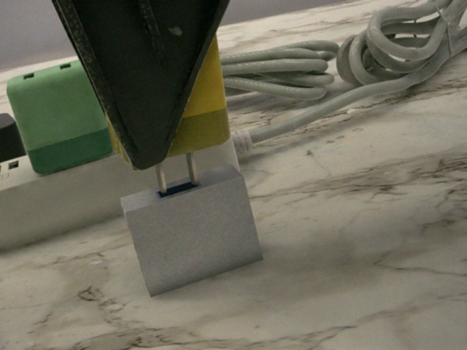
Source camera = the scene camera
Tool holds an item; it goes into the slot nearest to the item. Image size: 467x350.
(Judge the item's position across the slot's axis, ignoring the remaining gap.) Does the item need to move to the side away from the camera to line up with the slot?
Yes
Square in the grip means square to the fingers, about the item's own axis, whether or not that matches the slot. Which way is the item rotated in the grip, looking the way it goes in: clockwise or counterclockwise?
counterclockwise
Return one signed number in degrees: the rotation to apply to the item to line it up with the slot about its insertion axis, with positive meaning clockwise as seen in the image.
7
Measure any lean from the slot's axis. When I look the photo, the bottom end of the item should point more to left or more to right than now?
right
